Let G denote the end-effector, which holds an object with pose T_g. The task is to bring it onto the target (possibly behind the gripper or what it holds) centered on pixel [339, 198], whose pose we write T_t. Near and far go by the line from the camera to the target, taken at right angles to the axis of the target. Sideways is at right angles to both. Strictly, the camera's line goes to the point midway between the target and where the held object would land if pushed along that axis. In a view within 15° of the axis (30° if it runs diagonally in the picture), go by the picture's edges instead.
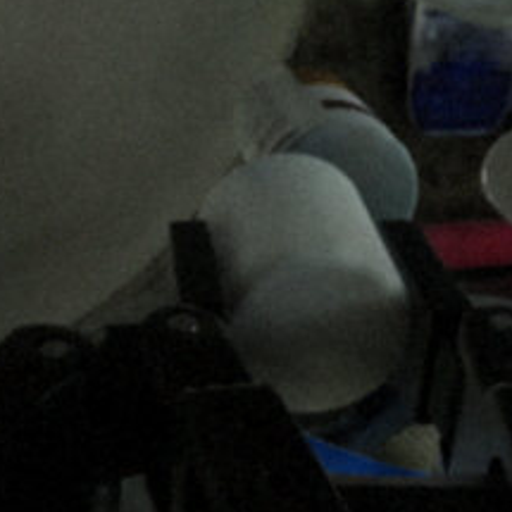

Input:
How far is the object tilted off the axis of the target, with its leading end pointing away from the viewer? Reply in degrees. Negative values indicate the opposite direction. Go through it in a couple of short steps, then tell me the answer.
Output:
Leading end at (279, 229)
30 mm back along its center line: (302, 307)
If it were straight, that would be at (300, 290)
The difference has a component of 16.6 px away from the viewer
At about 5.13 px/mm, that's 16.6 / 5.13 = 3.2 mm
Its back end leans asin(3.2 / 30) = 6° that way, so its leading end points toward the viewer
So: -6
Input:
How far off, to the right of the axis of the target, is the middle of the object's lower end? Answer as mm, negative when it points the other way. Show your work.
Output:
Leading end at (279, 229), target at (339, 198)
Gap along the axis ≈ 15.7 mm
Pushed straight on, it lands at (270, 204)
Its miss has a component of 65.0 px to the left
Scale that way ≈ 4.59 px/mm
Offset = 65.0 / 4.59 = 14.2 mm
So: -14.2
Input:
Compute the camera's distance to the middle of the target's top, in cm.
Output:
20.0 cm
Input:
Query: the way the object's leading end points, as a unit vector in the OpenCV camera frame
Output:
[0.02, -0.48, 0.88]
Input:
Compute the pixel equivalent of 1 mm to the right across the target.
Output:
4.6
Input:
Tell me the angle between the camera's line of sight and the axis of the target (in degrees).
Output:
22
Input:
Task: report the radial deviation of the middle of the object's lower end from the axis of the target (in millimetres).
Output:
15.1
